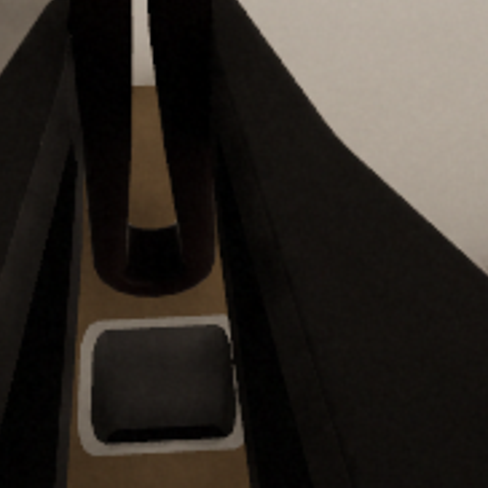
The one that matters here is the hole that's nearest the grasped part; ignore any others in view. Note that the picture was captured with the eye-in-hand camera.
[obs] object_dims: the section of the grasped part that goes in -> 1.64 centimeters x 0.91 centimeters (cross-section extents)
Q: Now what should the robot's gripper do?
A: It's lined up and straight, so push it straight in.

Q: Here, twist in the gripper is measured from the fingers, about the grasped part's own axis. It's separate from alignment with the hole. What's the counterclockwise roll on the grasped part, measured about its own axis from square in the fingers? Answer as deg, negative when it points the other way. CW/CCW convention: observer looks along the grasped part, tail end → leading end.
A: 0
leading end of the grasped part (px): [155, 270]
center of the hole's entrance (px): [162, 381]
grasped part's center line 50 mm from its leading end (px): [141, 36]
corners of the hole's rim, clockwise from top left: [93, 330], [228, 323], [239, 437], [89, 444]
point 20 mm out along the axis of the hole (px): [159, 314]
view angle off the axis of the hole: 22°

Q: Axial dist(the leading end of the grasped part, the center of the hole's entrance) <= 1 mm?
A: no
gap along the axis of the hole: 28 mm
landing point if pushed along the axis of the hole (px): [160, 366]
